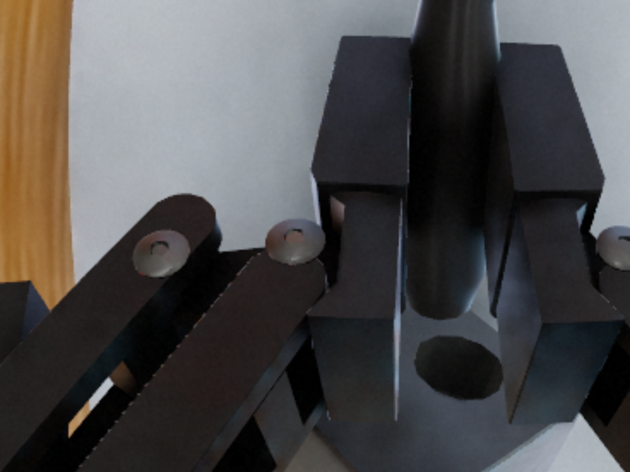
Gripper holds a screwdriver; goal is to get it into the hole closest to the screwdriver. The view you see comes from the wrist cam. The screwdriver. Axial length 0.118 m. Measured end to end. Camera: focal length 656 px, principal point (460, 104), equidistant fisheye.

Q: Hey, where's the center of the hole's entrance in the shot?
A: (459, 366)
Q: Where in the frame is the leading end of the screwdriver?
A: (439, 304)
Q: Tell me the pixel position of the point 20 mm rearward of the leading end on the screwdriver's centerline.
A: (447, 164)
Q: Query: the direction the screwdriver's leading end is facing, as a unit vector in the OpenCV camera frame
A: [-0.06, 0.91, 0.42]
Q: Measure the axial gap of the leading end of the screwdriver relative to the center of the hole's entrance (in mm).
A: 11.0
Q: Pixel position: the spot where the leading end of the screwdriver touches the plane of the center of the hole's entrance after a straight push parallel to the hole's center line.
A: (419, 366)
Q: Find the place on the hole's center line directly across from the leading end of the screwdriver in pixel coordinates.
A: (481, 304)
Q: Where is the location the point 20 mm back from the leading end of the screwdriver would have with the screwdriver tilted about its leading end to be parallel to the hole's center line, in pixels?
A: (483, 161)
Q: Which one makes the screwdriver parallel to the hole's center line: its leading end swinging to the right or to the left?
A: left
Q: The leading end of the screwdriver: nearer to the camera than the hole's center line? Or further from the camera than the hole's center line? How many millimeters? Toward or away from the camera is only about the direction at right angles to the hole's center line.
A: 2.6 mm nearer
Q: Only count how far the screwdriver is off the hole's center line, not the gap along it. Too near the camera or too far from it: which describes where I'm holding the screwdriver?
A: Too near the camera.
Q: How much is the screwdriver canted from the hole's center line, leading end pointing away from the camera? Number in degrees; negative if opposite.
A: 7
